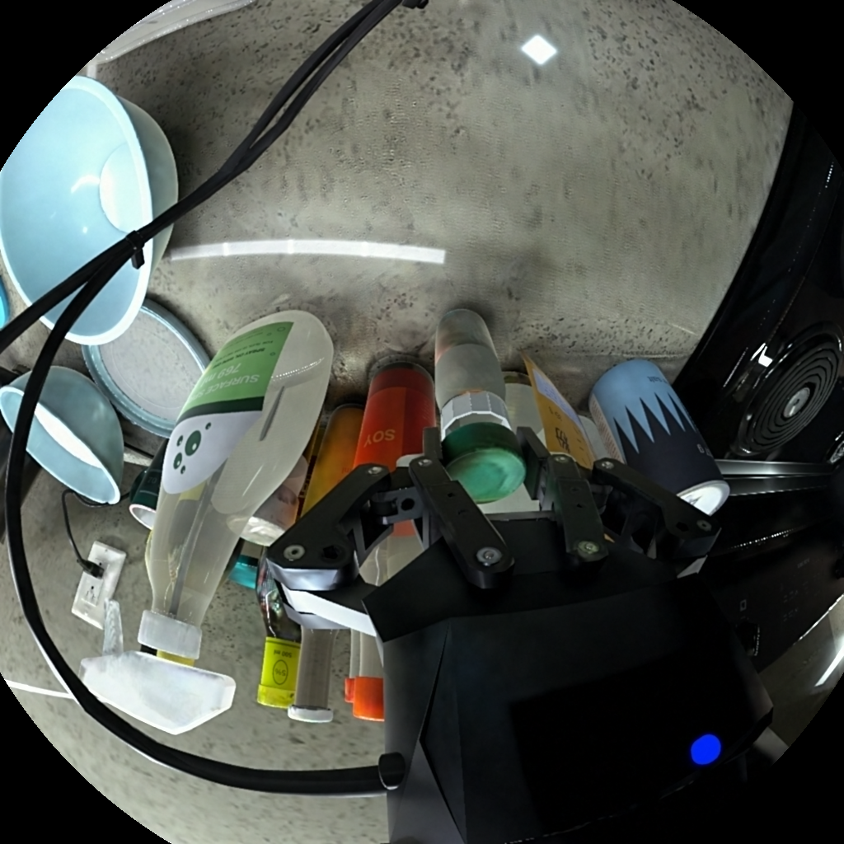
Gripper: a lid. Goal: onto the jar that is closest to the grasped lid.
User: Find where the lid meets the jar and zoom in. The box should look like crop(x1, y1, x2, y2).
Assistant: crop(410, 380, 550, 520)
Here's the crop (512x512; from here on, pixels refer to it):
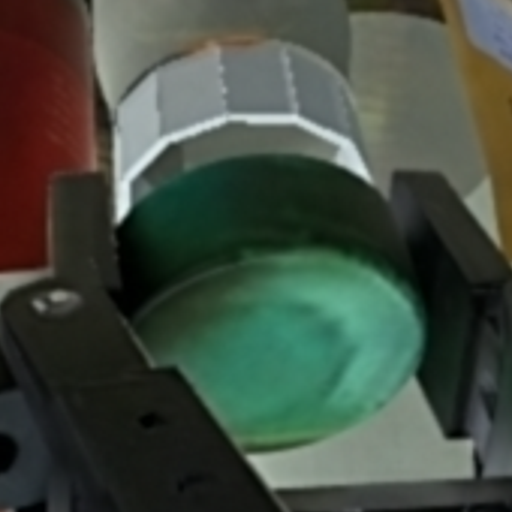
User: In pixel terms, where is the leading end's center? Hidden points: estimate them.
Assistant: (250, 266)
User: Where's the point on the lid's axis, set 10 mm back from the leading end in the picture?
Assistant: (260, 321)
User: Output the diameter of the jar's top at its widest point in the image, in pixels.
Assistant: 256
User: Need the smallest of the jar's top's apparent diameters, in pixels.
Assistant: 166
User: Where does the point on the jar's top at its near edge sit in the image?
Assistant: (232, 114)
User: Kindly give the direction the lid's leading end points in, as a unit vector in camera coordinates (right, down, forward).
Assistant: [-0.01, -0.65, 0.76]
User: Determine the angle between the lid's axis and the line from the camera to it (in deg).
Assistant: 46
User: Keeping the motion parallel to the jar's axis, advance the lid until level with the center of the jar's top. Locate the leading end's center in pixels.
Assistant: (242, 201)
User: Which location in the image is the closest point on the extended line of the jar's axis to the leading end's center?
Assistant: (252, 268)
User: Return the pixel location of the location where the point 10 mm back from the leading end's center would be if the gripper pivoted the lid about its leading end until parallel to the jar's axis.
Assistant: (258, 326)
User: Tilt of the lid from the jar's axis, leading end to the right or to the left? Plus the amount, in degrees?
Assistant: 2° left
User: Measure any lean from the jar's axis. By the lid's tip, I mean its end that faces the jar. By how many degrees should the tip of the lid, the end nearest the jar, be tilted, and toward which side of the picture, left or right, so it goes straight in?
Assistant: 2° to the right
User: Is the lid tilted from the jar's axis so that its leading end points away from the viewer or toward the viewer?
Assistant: away
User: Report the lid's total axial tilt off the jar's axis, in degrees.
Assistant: 7
